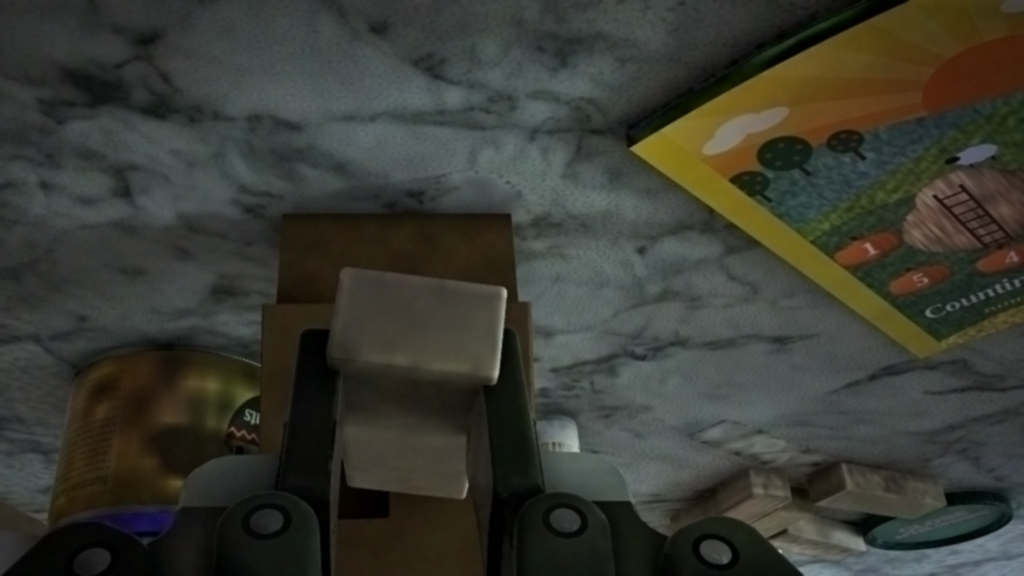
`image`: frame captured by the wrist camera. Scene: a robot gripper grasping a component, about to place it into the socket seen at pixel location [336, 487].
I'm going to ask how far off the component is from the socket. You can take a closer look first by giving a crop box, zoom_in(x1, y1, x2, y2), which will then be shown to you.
zoom_in(230, 156, 650, 576)
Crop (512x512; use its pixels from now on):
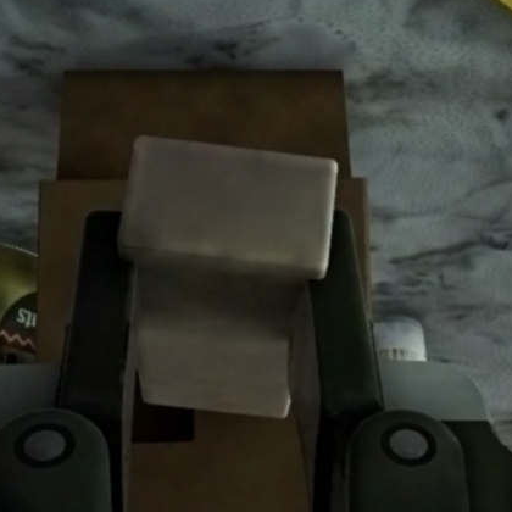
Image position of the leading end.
(219, 371)
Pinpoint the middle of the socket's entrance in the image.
(129, 403)
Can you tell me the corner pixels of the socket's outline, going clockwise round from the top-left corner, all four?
(64, 366), (193, 363), (194, 441), (62, 445)
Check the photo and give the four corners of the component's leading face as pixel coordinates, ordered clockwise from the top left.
(155, 323), (295, 339), (286, 420), (142, 403)
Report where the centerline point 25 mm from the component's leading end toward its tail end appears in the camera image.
(222, 327)
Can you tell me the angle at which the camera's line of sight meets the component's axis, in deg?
15.7°
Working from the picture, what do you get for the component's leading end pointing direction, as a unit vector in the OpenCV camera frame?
[-0.11, 0.43, 0.90]
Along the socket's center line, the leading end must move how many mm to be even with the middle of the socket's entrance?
Unclear from nearly end-on: roughly 28 to 55 mm. A look from the side would settle it.
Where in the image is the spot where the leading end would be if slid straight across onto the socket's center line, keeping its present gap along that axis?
(115, 392)
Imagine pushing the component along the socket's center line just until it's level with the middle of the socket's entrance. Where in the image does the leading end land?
(218, 385)
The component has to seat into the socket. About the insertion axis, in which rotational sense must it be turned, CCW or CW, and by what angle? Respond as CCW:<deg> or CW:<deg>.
CCW:8.2
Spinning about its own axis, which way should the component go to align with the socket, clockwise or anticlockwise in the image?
It should go anticlockwise.
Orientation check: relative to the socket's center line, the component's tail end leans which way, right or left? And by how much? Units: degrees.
right, 0.3°
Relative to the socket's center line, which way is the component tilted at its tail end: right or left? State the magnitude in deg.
right, 0.3°
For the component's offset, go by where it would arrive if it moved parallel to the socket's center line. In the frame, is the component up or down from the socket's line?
It's up from the line in the frame.
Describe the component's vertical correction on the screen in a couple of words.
Move it down
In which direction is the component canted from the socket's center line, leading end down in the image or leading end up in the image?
down
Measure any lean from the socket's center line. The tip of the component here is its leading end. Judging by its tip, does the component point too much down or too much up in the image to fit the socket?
down
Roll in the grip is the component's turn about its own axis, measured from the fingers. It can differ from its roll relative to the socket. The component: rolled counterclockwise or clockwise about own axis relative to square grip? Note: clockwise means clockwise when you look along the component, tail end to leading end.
clockwise
